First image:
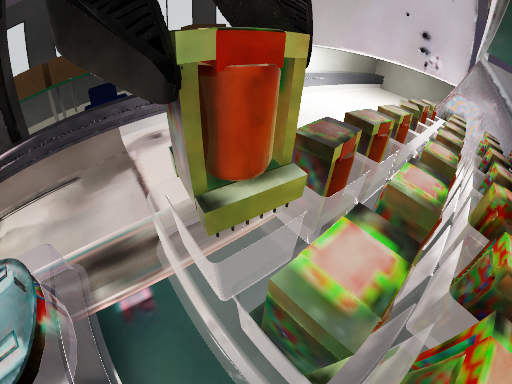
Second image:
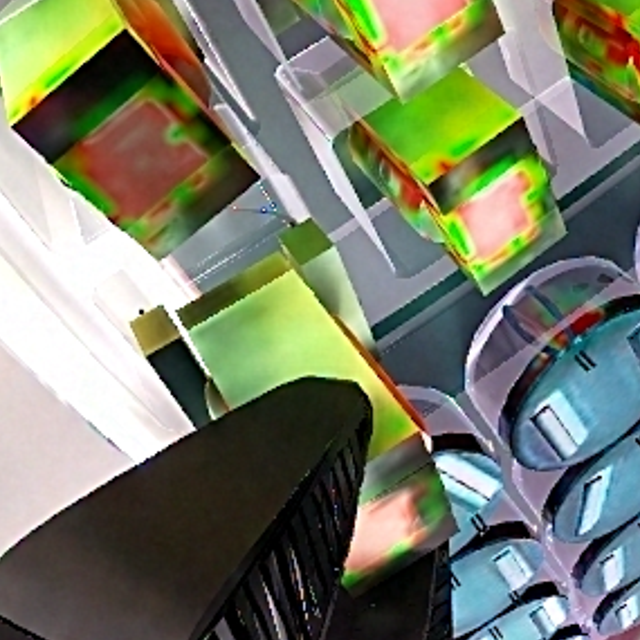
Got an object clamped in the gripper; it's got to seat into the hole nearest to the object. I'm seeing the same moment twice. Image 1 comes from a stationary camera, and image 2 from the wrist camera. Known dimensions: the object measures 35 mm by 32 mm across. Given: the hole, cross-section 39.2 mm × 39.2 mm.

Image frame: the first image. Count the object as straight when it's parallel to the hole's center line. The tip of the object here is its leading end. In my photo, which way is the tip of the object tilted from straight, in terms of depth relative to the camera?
Away from the camera
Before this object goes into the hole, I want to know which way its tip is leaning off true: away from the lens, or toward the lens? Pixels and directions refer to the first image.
Away from the lens
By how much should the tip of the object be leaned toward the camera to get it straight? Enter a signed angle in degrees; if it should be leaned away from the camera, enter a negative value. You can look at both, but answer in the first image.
3°
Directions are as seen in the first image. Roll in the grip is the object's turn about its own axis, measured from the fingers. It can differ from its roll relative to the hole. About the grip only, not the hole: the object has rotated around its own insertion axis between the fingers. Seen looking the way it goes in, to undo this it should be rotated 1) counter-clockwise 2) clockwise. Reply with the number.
1
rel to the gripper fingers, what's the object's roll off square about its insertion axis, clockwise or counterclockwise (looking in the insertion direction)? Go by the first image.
clockwise
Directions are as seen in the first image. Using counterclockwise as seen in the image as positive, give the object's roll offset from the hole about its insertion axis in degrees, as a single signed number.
-5
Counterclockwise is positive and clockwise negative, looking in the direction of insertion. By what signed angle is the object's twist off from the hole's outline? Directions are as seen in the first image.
-5°
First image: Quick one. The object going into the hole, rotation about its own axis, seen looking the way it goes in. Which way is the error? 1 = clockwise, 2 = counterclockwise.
1
